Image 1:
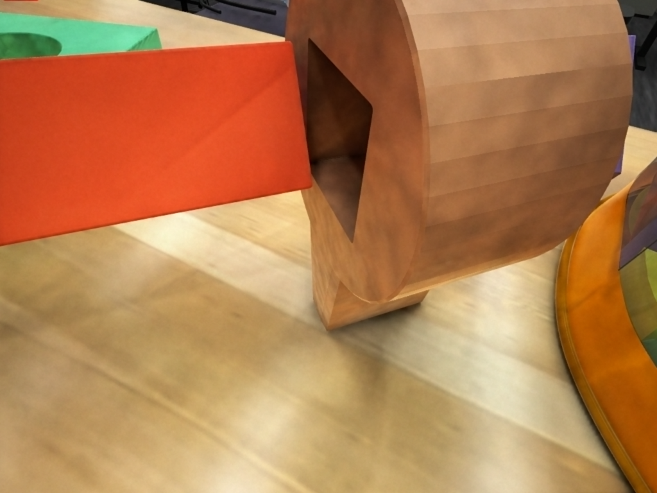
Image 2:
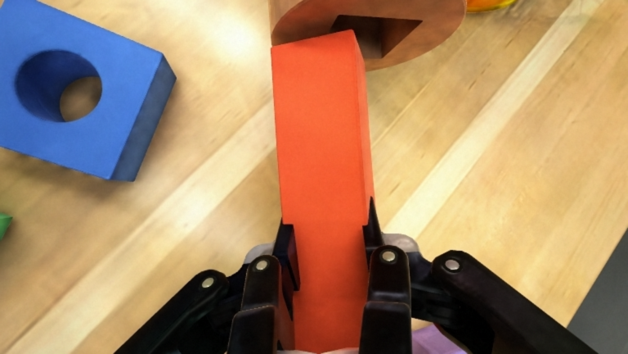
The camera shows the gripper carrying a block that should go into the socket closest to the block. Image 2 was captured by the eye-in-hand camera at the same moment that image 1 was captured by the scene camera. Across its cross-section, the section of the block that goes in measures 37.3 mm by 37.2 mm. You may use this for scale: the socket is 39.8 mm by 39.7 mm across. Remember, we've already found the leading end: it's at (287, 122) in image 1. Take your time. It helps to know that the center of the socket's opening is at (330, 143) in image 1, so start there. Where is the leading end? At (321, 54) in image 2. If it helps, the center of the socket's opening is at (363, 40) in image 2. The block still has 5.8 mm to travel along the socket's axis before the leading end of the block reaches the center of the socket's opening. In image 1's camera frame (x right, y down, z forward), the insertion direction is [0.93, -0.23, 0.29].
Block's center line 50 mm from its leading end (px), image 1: (107, 145)
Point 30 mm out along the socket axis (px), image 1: (217, 160)
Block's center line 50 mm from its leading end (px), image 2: (329, 159)
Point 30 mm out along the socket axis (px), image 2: (369, 102)
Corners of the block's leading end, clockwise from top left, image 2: (269, 46), (353, 27), (364, 61), (298, 74)
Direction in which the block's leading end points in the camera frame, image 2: [-0.08, -1.00, 0.02]
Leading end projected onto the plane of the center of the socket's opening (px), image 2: (320, 42)
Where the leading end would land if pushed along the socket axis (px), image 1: (305, 119)

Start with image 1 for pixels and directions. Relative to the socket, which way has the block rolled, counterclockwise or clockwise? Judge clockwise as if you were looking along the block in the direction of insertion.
Counterclockwise

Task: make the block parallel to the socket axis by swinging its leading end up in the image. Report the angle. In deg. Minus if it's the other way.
0

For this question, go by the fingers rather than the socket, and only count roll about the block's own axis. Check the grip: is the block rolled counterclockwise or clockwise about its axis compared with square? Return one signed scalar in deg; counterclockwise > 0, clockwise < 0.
8

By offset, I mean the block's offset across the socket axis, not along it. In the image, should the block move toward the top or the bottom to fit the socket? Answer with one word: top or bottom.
bottom

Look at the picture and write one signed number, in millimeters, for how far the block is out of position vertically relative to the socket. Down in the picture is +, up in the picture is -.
-7.3 mm

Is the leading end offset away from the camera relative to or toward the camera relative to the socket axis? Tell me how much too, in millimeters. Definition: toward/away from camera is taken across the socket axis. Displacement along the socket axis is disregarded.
Away, 19.8 mm

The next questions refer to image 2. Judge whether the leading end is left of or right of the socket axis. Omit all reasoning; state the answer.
Left

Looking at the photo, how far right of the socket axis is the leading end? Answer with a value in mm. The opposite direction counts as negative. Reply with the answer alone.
-20.7
